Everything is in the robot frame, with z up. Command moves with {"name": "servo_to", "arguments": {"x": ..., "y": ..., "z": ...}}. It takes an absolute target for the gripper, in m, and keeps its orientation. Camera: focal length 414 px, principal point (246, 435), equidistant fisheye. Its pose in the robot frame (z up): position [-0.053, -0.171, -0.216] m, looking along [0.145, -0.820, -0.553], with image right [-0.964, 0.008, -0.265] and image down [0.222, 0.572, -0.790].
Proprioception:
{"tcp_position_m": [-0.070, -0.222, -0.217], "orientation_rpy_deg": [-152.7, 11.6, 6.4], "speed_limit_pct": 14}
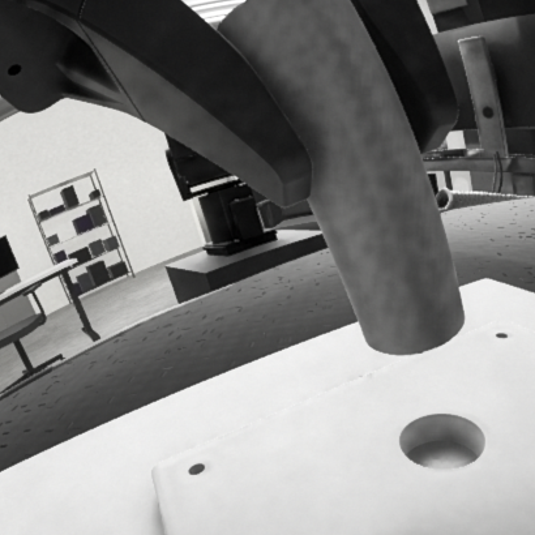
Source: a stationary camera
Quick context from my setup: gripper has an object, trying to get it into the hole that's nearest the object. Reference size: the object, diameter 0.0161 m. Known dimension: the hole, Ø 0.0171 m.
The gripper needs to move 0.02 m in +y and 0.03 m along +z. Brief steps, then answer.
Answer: Now at [-0.070, -0.222, -0.217]
Move by [0.000, 0.020, 0.030]
x: -0.070 + 0.000 = -0.070
y: -0.222 + 0.020 = -0.202
z: -0.217 + 0.030 = -0.187
Final answer: {"name": "servo_to", "arguments": {"x": -0.070, "y": -0.202, "z": -0.187}}
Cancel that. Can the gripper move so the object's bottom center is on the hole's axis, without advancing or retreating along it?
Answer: {"name": "servo_to", "arguments": {"x": -0.076, "y": -0.225, "z": -0.217}}
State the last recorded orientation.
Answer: [-152.7, 11.6, 6.4]
